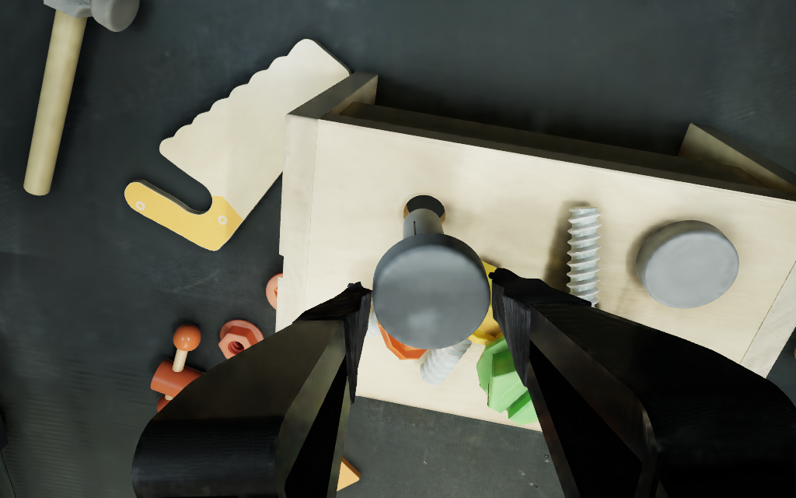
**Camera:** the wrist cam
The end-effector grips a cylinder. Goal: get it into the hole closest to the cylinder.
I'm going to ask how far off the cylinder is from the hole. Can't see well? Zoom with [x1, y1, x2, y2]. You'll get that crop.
[350, 160, 500, 310]
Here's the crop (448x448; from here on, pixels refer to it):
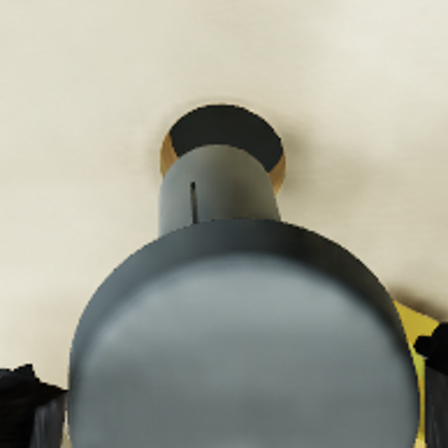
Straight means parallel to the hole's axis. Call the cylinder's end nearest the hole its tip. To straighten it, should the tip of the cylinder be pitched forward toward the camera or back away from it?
The tip should be pitched forward toward the camera.
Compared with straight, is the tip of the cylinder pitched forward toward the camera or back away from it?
The tip is pitched back away from the camera.
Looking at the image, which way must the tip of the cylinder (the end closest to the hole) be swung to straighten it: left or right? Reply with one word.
right
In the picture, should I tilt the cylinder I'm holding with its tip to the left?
No
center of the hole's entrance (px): [222, 163]
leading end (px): [216, 198]
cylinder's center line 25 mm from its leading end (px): [227, 285]
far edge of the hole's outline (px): [211, 220]
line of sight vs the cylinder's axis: 22°
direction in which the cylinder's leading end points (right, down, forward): [-0.01, -0.41, 0.91]
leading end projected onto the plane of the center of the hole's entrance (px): [222, 162]
